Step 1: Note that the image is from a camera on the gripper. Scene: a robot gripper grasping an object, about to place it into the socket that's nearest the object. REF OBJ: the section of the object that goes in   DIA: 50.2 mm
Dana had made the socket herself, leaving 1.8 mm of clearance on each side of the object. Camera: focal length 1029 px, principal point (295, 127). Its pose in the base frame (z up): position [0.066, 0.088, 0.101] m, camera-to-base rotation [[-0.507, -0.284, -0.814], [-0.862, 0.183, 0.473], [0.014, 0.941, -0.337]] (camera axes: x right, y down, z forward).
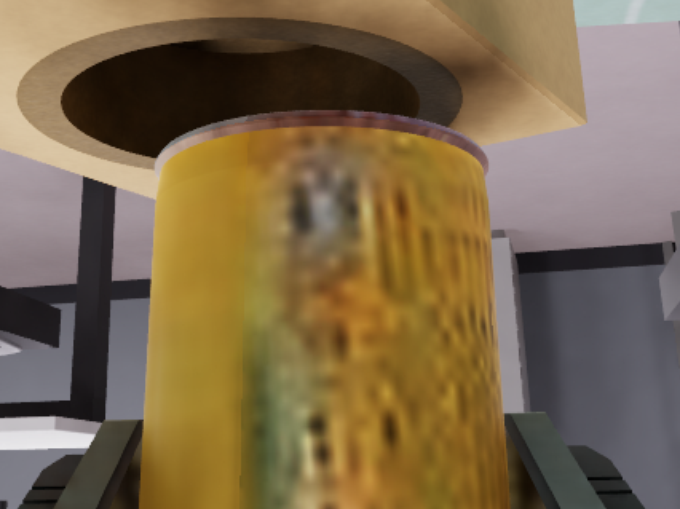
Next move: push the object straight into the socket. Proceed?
Not yet. Move the object 12 mm left and 3 mm to the near side. Then push it straight in.

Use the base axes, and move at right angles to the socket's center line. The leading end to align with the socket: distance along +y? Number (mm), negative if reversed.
9

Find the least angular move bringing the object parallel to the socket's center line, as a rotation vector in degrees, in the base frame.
[1, -1, 0]

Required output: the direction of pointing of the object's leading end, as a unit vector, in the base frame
[-0.01, -0.01, -1.00]

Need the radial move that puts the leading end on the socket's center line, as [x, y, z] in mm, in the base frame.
[8.8, 8.6, 0.0]

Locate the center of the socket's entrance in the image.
(242, 112)

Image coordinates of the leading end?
(321, 167)

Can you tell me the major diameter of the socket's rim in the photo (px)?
359 px

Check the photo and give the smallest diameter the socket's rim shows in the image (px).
127 px

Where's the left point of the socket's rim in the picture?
(64, 114)

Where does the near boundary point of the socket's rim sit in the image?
(233, 38)

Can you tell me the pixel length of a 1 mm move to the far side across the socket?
2.3

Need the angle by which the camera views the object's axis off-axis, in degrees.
72°

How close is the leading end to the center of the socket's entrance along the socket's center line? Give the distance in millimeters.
8 mm

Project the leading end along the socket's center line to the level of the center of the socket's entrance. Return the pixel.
(319, 119)

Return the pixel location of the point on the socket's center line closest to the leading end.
(241, 161)

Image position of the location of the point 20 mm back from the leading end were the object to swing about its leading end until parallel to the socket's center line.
(324, 298)
